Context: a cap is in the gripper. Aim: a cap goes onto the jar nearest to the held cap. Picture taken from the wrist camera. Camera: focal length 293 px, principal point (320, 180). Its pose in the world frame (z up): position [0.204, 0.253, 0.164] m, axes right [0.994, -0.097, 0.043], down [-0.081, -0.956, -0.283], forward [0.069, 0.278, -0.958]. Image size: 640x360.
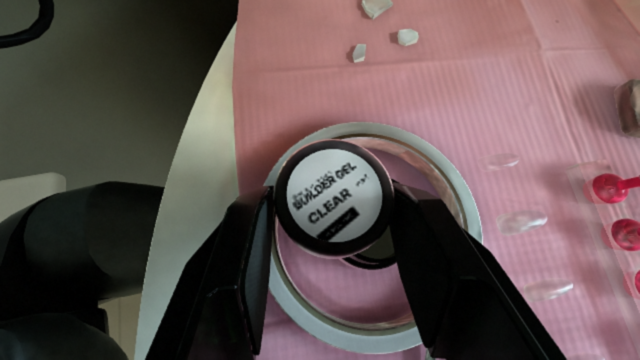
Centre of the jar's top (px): (376, 217)
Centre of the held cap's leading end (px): (331, 204)
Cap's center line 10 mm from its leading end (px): (333, 197)
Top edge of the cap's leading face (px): (330, 155)
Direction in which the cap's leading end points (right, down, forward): [-0.03, 0.29, 0.96]
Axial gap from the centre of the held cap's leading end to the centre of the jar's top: 4 mm
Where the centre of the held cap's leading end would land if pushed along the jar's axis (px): (330, 206)

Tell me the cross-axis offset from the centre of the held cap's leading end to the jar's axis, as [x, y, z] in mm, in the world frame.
[16.4, -5.2, 0.0]

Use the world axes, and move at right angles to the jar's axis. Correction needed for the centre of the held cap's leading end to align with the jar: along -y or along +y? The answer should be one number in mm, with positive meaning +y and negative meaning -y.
-5

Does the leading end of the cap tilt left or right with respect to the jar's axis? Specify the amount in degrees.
0.5° right

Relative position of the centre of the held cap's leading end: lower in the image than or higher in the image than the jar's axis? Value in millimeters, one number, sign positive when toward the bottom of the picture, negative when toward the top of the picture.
-4

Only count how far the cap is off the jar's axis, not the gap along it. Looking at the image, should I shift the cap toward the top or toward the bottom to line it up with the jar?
Shift it toward the bottom of the image.

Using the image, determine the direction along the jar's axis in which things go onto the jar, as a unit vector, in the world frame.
[0.00, 0.00, -1.00]

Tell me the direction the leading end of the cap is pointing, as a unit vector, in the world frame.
[0.01, -0.01, -1.00]

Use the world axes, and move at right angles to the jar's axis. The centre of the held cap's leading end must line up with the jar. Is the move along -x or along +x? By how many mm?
16 mm +x
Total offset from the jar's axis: 17 mm
